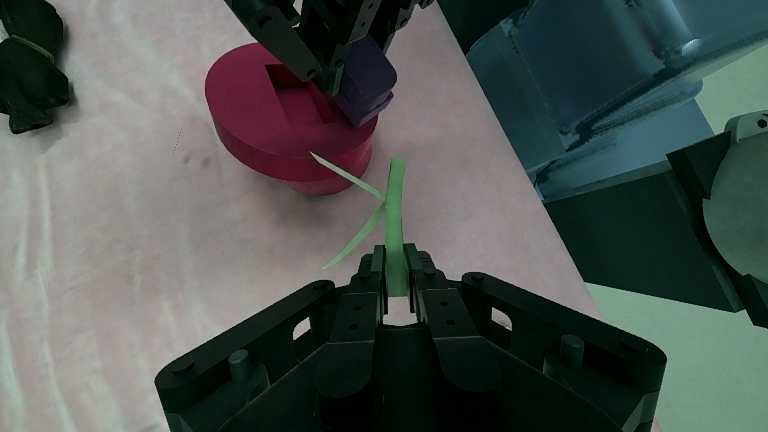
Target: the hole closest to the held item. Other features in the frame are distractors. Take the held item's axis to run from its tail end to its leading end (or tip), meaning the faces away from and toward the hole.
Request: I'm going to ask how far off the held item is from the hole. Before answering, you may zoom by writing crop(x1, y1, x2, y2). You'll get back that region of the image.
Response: crop(200, 0, 470, 270)
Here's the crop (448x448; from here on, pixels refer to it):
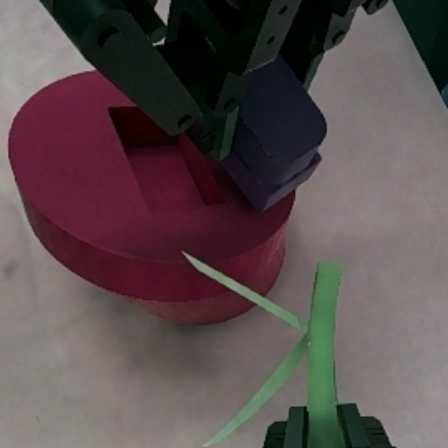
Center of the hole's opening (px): (165, 154)
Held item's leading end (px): (242, 137)
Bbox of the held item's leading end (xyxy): [167, 59, 311, 214]
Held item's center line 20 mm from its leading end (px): (249, 111)
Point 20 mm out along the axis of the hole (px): (167, 115)
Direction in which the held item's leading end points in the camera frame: [-0.28, 0.04, 0.96]
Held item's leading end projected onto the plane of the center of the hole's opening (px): (235, 171)
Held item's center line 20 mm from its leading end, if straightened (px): (250, 94)
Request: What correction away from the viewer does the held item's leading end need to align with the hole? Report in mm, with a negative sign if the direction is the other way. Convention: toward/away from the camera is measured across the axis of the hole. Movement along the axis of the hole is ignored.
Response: 1.2
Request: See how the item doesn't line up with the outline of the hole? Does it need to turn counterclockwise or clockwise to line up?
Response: clockwise
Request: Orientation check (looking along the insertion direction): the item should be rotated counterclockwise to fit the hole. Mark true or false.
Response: False
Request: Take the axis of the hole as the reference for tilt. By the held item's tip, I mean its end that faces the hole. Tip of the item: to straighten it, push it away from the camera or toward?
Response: Toward
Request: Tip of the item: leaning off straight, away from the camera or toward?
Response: Away
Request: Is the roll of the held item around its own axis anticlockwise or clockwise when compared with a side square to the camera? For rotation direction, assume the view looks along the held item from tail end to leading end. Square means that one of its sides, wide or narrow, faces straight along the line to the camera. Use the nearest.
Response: Clockwise
